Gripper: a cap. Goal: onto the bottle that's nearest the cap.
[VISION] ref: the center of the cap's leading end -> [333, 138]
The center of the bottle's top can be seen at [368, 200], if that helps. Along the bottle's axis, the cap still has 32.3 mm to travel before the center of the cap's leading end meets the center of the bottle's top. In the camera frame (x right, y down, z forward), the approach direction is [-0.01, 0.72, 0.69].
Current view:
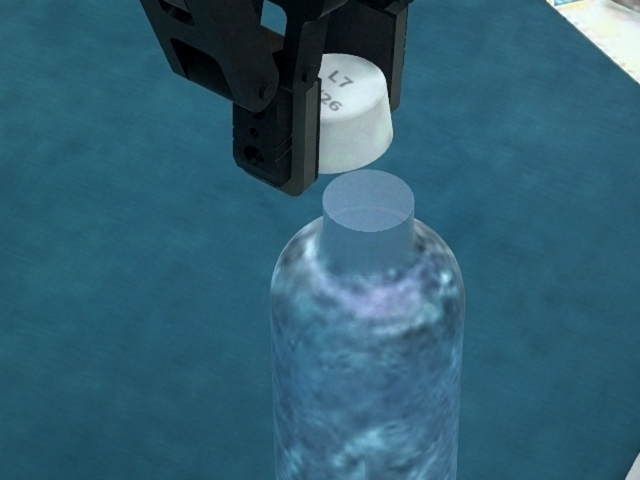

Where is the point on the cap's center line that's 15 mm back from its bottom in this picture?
[328, 92]

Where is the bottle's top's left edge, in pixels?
[321, 199]

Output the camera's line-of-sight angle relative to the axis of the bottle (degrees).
47°

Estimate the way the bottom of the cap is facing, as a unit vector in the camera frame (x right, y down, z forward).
[0.10, 0.78, 0.62]

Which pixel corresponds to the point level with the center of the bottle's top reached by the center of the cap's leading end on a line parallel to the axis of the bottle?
[332, 225]

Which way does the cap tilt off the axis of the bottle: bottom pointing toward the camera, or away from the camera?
toward

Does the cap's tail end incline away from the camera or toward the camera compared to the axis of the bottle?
away

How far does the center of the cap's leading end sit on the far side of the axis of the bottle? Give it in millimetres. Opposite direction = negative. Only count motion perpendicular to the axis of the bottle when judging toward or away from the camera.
-10.9

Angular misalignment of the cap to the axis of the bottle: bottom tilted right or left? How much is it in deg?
right, 6°
